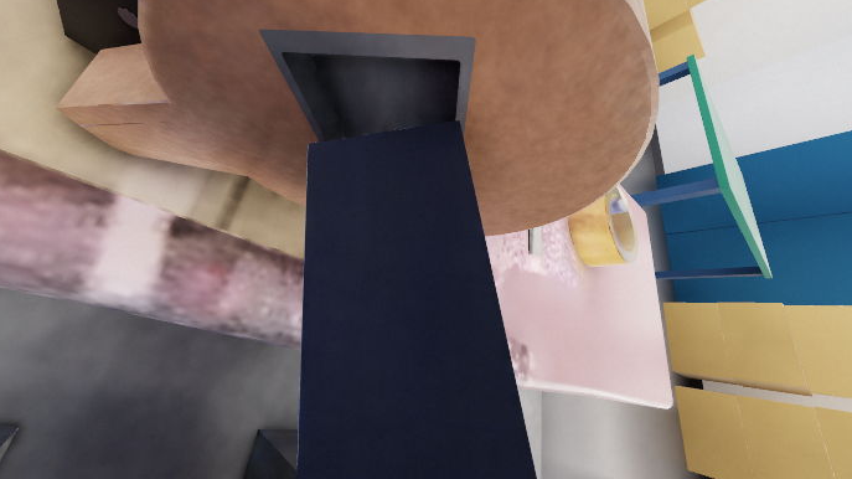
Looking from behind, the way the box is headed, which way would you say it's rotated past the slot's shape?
Counterclockwise.
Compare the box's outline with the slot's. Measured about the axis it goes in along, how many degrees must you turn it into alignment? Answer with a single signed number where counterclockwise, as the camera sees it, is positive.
-2 degrees
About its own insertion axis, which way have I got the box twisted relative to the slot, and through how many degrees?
Counterclockwise, through 2 degrees.
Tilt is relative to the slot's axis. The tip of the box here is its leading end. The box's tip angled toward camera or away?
away
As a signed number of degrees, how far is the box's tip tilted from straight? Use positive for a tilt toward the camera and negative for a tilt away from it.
-3°
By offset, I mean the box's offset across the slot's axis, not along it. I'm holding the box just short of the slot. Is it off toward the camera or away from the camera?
It's off away from the camera.
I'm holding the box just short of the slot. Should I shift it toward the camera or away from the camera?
I should shift it toward the camera.
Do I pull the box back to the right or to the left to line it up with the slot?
left
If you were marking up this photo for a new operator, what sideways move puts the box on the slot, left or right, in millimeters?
Left, 6.3 mm
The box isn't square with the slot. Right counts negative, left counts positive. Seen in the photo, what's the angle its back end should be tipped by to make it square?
15°
